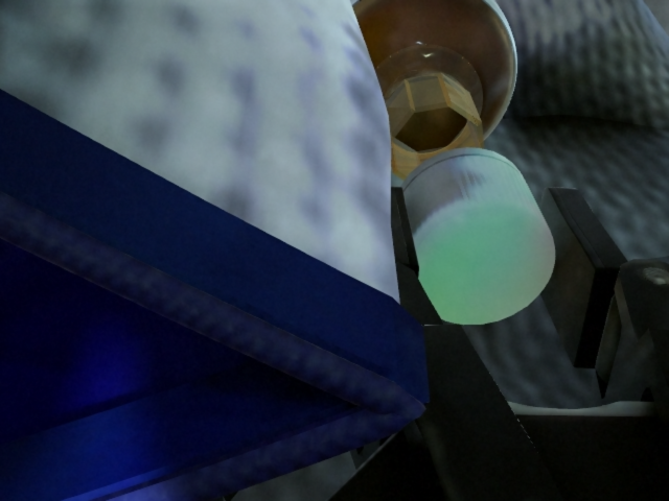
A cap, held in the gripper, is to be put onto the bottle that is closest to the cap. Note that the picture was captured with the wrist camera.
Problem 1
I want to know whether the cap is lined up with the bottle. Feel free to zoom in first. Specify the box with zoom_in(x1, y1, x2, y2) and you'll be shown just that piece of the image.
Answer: zoom_in(300, 40, 590, 330)
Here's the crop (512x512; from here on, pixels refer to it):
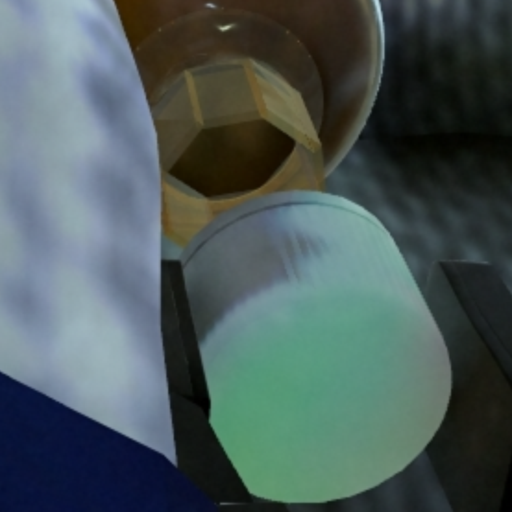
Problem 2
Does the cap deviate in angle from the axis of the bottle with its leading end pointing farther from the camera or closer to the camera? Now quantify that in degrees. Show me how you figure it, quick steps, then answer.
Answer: If it were straight, the cap would be seen about 30° from end-on
It's seen about 33° from end-on
Its rear end leans 33 - 30 = 3° farther from the camera, so its leading end points closer to the camera
=> closer, 3°
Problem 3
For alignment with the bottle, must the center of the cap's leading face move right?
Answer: no
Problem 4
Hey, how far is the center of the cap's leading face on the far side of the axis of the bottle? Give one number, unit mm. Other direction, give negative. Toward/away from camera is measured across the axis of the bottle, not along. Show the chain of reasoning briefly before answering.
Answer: Leading end at (283, 296), bottle at (241, 191)
Gap along the axis ≈ 28.9 mm
Pushed straight on, it lands at (257, 201)
Its miss has a component of 13.4 px farther from the camera
Scale that way ≈ 6.25 px/mm
Offset = 13.4 / 6.25 = 2.1 mm
=> 2.1
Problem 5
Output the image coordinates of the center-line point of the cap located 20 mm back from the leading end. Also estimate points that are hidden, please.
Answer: (306, 388)
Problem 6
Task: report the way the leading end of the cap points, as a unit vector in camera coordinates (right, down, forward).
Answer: [0.00, -0.58, 0.82]
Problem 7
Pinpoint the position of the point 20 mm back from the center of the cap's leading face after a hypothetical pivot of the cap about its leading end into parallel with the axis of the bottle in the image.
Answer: (305, 379)
